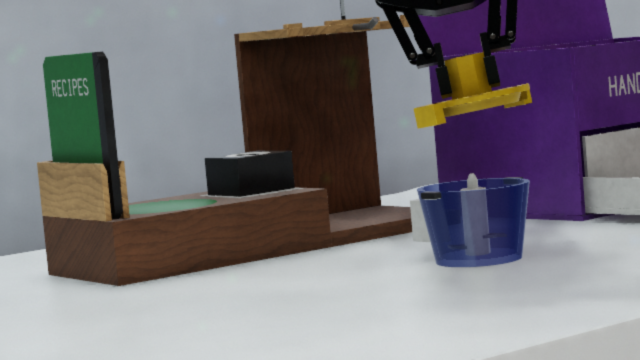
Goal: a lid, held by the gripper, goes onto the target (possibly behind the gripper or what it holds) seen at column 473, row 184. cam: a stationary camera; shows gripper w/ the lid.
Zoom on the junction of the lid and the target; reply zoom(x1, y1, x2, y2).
zoom(360, 0, 600, 240)
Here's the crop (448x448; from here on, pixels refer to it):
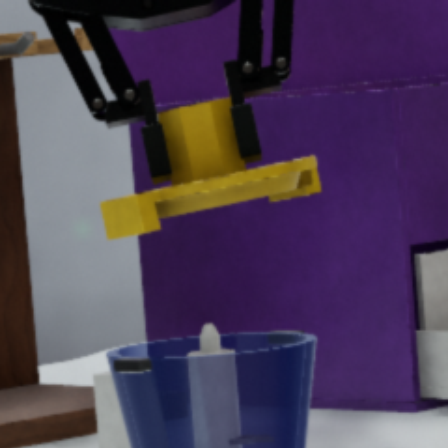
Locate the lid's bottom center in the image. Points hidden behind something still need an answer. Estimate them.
x=217, y=215
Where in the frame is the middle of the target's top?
x=211, y=344
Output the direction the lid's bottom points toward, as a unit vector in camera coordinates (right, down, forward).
[0.21, 0.98, 0.04]
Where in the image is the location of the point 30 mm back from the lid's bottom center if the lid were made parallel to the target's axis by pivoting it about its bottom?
x=209, y=122
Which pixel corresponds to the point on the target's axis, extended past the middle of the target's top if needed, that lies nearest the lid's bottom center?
x=201, y=217
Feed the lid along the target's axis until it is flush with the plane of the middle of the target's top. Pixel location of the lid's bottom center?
x=227, y=342
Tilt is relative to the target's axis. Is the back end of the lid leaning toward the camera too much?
No
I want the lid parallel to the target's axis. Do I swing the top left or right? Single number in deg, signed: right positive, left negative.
7
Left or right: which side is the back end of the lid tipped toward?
Left
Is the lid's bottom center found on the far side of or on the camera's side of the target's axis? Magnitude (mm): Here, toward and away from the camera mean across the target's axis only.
Can't tell exactly from this view: probably between 7.0 mm to the camera's side and 18.0 mm to the far side. A closer look or another angle would help.
